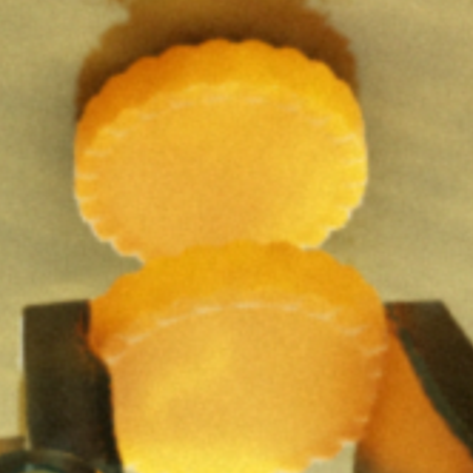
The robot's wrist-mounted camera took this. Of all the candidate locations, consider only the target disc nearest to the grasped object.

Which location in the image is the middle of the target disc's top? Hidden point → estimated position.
[219, 187]
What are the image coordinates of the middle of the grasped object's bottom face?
[226, 344]
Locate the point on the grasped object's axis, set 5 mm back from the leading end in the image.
[231, 382]
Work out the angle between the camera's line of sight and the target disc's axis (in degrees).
49°
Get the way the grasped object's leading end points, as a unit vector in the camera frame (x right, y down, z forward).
[0.01, -0.79, 0.61]
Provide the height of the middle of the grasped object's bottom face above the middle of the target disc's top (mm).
23 mm
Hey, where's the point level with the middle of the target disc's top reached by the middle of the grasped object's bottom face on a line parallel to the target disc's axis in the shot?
[218, 176]
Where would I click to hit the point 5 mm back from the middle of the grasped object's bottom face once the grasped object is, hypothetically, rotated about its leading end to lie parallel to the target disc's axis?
[227, 385]
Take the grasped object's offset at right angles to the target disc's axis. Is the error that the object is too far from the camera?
No
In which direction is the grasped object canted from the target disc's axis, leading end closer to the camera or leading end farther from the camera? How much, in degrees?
Farther, 4°
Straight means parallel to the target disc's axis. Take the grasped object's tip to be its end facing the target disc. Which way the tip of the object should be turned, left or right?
It should be turned to the right.
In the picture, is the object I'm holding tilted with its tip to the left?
Yes
